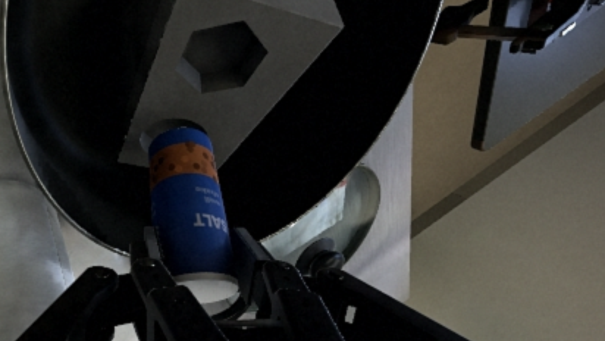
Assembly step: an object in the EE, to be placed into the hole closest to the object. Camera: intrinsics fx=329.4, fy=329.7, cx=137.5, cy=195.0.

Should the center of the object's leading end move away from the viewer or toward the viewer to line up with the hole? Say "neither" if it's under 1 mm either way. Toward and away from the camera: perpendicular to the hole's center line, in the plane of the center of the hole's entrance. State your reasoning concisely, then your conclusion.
Leading end at (179, 149), hole at (173, 141)
Gap along the axis ≈ 13.4 mm
Pushed straight in, it lands at (179, 131)
Its miss has a component of 9.0 px toward the viewer
Scale that way ≈ 0.97 px/mm
Offset = 9.0 / 0.97 = 9.3 mm
Answer: away
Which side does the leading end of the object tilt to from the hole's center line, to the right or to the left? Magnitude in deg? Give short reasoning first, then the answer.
Leading end at (179, 149)
50 mm back along its center line: (188, 220)
If it were straight, that would be at (181, 224)
The difference has a component of 6.9 px to the right
At about 1.88 px/mm, that's 6.9 / 1.88 = 3.7 mm
Its tail end leans asin(3.7 / 50) = 4° that way, so its leading end points to the left
Answer: 4° left
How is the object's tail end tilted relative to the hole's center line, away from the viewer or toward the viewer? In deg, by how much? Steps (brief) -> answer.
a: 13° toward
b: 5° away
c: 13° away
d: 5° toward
If it were straight, the object would be seen about 54° from end-on
It's seen about 49° from end-on
Its tail end leans 54 - 49 = 5° toward the viewer, so its leading end points away from the viewer
Answer: d
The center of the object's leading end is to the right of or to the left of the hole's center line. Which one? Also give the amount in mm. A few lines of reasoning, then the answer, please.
Leading end at (179, 149), hole at (173, 141)
Gap along the axis ≈ 13.4 mm
Pushed straight in, it lands at (179, 131)
Its miss has a component of 5.6 px to the right
Scale that way ≈ 1.55 px/mm
Offset = 5.6 / 1.55 = 3.6 mm
Answer: 3.6 mm right
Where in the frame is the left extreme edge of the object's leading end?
(148, 151)
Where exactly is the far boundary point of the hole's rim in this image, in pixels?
(174, 160)
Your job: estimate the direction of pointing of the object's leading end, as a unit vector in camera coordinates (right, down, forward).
[-0.02, -0.83, 0.55]
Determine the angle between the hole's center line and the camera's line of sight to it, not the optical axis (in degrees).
52
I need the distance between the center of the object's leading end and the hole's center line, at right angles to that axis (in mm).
9.9
